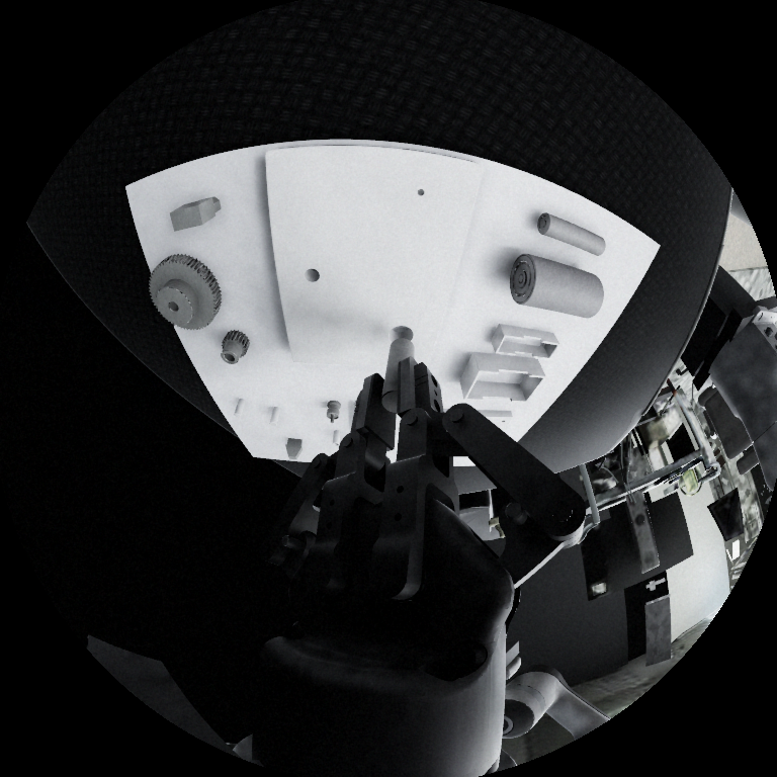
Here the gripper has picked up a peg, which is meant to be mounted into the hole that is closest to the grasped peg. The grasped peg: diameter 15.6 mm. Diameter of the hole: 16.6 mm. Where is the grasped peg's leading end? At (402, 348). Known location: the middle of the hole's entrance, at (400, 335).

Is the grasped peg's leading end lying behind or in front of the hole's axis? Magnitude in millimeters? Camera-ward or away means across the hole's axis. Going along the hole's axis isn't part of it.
in front, 4 mm
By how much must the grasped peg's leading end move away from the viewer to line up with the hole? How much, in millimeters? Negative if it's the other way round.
4
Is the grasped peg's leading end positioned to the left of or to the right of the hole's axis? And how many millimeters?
0 mm
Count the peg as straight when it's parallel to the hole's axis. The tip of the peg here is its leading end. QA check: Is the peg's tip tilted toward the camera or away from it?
The tip is tilted 11° away from the camera.
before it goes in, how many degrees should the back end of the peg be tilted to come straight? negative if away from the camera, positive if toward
-11°
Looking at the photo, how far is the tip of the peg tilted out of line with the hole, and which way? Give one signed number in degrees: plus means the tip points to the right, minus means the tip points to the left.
5°
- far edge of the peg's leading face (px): (402, 358)
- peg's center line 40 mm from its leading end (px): (397, 390)
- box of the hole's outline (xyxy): [388, 326, 413, 344]
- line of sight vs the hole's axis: 41 deg
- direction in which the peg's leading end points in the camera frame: [0.10, -0.66, 0.75]
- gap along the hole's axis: 17 mm
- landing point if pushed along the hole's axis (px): (401, 331)
